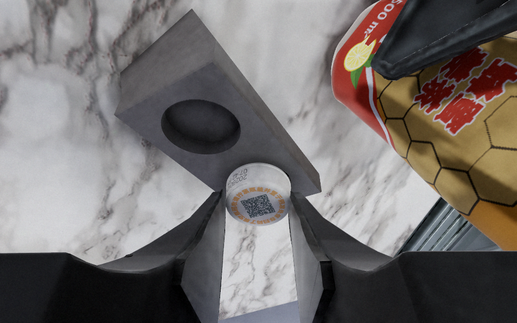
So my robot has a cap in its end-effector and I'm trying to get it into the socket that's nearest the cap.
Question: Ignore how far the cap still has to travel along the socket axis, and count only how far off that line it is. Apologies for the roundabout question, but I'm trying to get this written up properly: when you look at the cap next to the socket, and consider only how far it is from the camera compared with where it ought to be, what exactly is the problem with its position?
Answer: It's too close to the camera
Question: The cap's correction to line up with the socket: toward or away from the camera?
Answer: Away
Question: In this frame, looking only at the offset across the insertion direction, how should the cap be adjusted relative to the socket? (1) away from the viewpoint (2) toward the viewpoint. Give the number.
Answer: 1
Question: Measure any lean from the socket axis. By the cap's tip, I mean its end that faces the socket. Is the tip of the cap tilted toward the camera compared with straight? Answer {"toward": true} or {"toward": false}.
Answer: {"toward": false}
